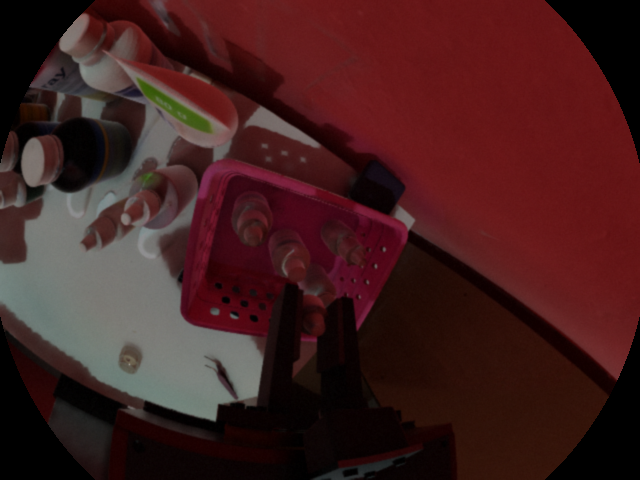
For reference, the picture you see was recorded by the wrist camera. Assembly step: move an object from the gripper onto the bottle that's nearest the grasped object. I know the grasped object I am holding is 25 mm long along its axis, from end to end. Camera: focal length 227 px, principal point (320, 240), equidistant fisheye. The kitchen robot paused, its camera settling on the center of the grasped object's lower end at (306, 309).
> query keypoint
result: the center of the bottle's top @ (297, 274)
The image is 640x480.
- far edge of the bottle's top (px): (300, 281)
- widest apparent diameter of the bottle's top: 19 px
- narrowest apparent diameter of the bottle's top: 16 px
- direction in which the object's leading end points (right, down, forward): [-0.26, -0.12, 0.96]
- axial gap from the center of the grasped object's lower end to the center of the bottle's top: 3.4 cm
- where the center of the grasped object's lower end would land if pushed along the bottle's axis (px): (294, 278)
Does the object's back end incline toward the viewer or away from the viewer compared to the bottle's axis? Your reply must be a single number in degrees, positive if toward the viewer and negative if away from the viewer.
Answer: 15.8
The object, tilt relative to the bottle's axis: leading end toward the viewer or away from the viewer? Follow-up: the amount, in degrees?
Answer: away, 15.8°
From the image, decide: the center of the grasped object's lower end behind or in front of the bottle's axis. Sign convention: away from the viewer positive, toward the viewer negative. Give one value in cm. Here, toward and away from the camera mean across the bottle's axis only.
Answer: 0.2
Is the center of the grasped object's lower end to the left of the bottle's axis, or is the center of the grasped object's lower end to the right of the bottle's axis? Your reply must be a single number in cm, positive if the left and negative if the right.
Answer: 0.3
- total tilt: 16.0°
